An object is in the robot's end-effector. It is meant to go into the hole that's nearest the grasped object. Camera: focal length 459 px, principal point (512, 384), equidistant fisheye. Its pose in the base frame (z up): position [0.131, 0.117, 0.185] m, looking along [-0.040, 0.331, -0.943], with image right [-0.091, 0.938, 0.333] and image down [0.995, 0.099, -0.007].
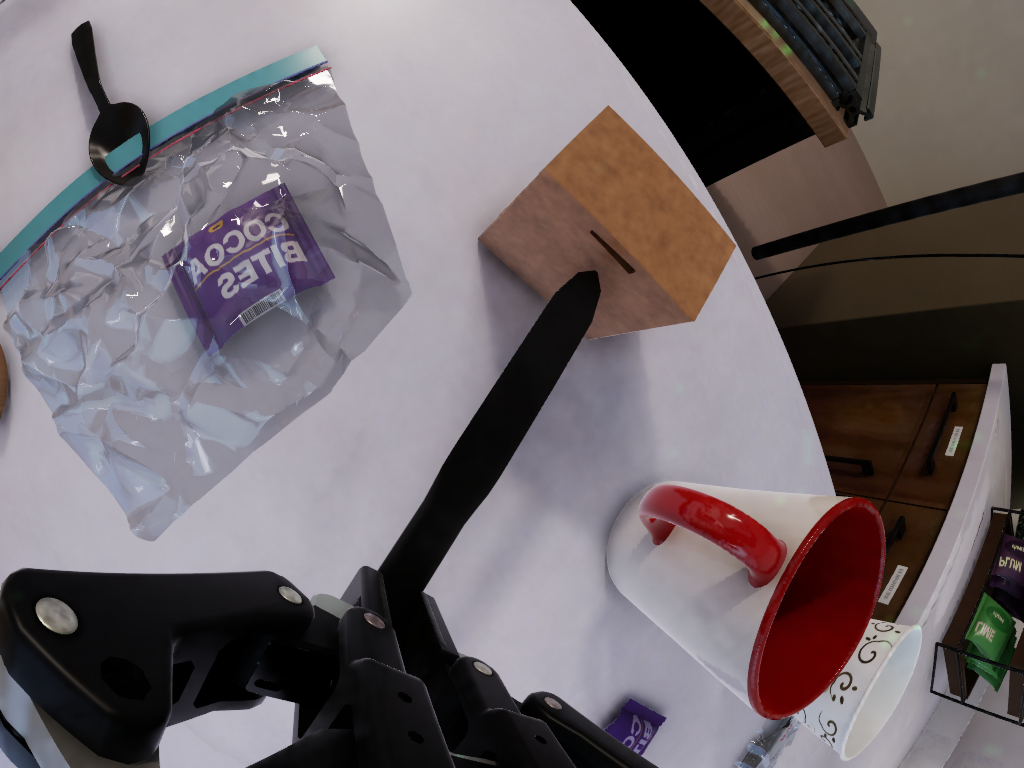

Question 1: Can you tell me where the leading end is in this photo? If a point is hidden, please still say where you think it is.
(596, 271)

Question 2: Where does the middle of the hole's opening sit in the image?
(611, 252)

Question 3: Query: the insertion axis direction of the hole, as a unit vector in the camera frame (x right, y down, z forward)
[0.59, -0.78, 0.21]

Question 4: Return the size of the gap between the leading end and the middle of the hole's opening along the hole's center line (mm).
3

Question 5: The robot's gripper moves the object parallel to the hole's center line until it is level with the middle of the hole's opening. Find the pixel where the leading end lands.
(601, 265)

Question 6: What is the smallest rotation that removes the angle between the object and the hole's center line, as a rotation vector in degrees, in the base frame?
[0, 0, -4]

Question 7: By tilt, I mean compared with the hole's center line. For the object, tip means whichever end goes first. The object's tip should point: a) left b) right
b

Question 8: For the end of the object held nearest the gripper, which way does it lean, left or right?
right

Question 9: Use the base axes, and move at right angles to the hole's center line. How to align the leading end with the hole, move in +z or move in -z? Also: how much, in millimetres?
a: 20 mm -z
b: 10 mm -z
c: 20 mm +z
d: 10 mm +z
d

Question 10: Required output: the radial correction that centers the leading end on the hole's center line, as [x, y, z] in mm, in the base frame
[-1.3, -2.0, 9.9]

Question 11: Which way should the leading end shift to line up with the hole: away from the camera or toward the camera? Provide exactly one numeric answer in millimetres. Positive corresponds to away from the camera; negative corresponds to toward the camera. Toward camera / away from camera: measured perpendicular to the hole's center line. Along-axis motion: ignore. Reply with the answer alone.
-10

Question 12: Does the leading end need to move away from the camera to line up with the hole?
no

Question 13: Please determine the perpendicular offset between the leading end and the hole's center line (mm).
10
